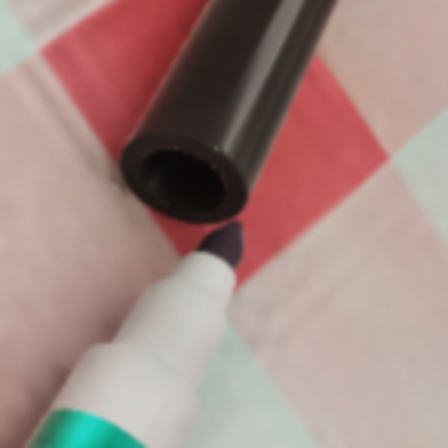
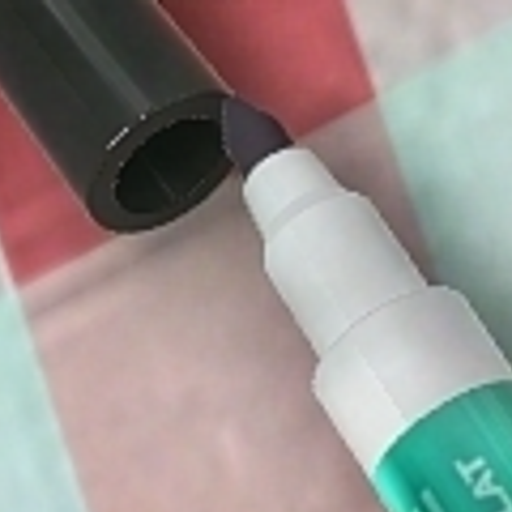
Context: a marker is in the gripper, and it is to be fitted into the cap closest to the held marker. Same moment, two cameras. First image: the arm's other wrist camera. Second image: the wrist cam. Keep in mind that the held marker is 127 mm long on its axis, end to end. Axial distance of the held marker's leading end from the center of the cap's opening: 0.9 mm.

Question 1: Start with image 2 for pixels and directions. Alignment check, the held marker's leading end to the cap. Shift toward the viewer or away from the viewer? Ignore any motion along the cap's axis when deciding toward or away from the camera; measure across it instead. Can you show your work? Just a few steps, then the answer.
Image 2: leading end at (228, 99), cap at (170, 166)
Image 1: leading end at (237, 223), cap at (181, 182)
Let g be the gap along the axis, d the offset away from image 2's camera, and s the offset to the right in image 2
s ≈ 7.5 mm
In image 2 it looks -1.4 mm out along the axis: 0.86 g + 0.51 d - 0.01 s = -1.4
In image 1 it looks 8.3 mm across the axis (right is positive): -0.63 d + 0.78 s = 8.3
Solving: g = 0.8 mm, d = -3.9 mm
So: away
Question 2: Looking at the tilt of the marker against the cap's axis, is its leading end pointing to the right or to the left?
right
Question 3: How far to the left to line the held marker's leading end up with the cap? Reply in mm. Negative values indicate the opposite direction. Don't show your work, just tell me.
7.5
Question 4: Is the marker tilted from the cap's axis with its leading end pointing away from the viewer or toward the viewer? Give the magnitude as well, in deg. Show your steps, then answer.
Leading end at (228, 99)
30 mm back along its center line: (411, 378)
If it were straight, that would be at (432, 360)
The difference has a component of 2.0 px away from the viewer
At about 5.02 px/mm, that's 2.0 / 5.02 = 0.4 mm
Its back end leans asin(0.4 / 30) = 1° that way, so its leading end points toward the viewer
So: toward, 1°
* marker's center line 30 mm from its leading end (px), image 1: (126, 409)
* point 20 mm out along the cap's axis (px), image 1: (115, 309)
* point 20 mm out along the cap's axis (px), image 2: (300, 336)
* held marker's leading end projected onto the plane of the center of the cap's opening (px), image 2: (222, 92)
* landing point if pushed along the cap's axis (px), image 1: (240, 217)
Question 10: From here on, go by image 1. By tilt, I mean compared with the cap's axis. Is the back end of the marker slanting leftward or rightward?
It slants leftward.
